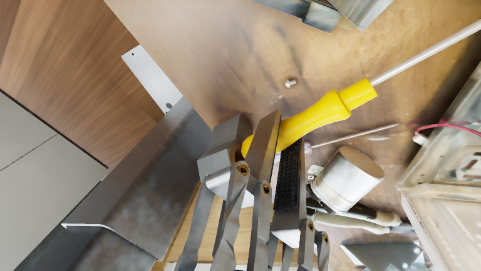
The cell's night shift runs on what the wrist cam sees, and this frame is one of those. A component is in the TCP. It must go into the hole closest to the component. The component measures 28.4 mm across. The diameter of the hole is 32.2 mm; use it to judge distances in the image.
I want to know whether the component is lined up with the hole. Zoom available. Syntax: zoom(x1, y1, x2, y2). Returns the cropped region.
zoom(210, 70, 370, 230)
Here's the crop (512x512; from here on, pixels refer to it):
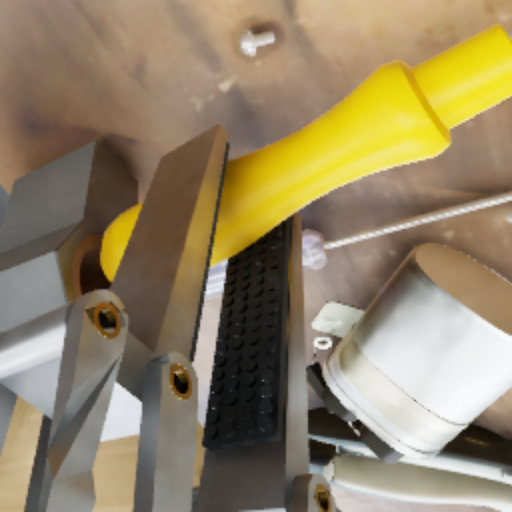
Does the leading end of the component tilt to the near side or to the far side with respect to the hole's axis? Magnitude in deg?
7° to the far side
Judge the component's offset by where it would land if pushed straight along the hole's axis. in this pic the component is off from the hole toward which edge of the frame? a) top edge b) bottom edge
a
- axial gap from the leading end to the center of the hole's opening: 1.3 mm
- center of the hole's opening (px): (110, 292)
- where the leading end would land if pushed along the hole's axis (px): (112, 268)
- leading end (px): (115, 266)
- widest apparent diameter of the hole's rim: 100 px
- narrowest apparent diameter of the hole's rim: 52 px
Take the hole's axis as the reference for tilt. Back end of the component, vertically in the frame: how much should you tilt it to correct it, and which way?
7°, down
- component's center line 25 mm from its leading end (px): (171, 236)
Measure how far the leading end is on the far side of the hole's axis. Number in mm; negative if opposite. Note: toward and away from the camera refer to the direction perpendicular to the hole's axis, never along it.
6.2
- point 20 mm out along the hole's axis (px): (162, 275)
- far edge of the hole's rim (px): (133, 284)
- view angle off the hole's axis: 58°
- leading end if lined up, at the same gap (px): (113, 291)
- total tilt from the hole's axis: 10°
